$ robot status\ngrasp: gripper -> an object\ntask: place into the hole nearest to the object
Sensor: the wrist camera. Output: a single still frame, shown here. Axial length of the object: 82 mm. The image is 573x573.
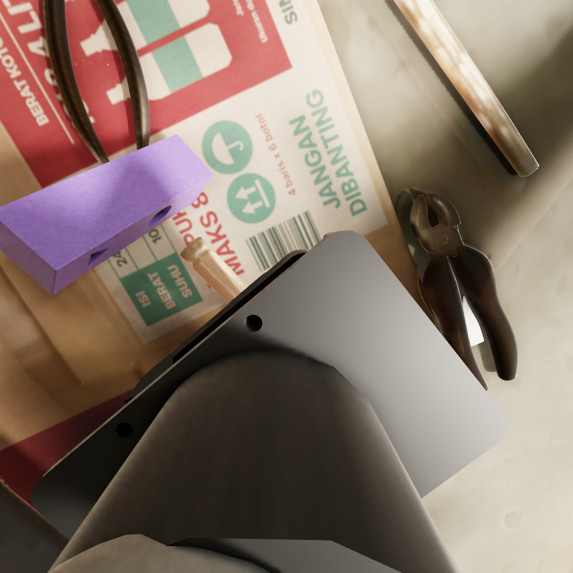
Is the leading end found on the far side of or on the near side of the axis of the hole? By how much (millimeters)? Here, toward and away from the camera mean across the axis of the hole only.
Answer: Unclear from this view: somewhere between 7.0 mm to the near side and 2.0 mm to the far side. I'd look again from closer, or from another side.
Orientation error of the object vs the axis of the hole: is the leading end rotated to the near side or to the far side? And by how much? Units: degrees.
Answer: 0°
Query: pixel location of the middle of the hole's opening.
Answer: (160, 215)
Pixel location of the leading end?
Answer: (189, 245)
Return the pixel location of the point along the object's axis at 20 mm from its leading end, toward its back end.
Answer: (216, 273)
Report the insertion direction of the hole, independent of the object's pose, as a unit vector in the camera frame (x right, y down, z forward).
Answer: [-0.67, -0.72, -0.19]
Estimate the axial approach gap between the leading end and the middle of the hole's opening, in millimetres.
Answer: 21.4 mm
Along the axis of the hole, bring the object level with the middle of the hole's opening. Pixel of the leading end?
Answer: (159, 214)
